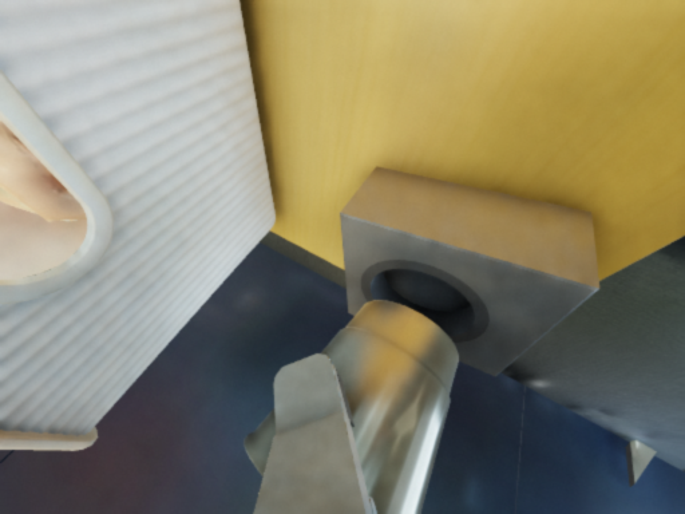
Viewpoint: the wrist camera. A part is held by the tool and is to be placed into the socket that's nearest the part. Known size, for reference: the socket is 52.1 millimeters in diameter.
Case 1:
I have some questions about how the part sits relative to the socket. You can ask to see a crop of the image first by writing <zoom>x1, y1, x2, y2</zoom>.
<zoom>280, 220, 540, 480</zoom>
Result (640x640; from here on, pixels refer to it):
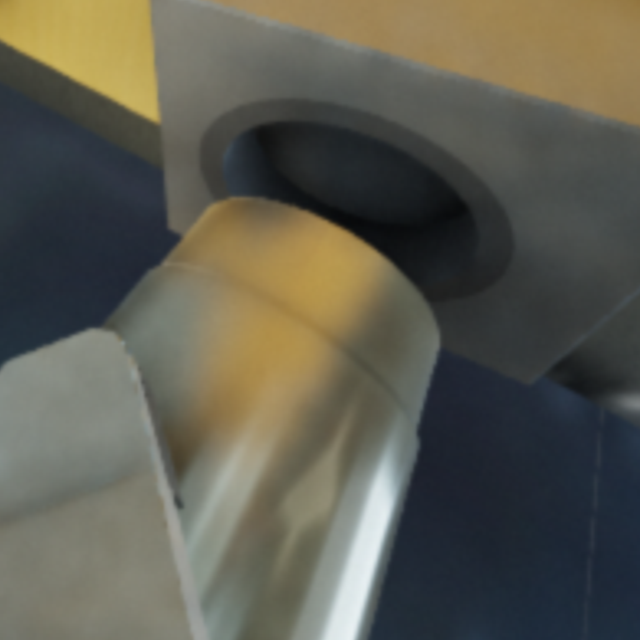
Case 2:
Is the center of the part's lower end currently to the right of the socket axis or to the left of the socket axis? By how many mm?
0 mm
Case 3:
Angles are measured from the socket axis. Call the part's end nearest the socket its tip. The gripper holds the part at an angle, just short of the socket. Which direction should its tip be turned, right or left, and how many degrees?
Left, 6 degrees
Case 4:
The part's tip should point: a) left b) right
a
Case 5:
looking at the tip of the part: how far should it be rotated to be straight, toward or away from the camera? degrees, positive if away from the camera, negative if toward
+2°
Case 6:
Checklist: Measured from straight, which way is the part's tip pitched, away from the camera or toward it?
The tip is pitched 2° toward the camera.
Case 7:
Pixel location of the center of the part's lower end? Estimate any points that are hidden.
(314, 276)
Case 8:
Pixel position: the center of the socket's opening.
(339, 210)
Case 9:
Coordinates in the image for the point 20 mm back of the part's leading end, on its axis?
(264, 368)
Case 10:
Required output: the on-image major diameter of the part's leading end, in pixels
265
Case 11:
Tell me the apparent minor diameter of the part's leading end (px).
104
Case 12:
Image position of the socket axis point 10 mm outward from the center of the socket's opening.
(323, 250)
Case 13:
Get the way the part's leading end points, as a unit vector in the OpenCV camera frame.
[0.56, -0.67, 0.49]
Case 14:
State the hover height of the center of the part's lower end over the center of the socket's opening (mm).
16
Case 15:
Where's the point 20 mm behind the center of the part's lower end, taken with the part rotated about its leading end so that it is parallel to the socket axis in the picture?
(276, 373)
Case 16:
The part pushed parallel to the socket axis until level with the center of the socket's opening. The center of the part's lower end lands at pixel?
(339, 210)
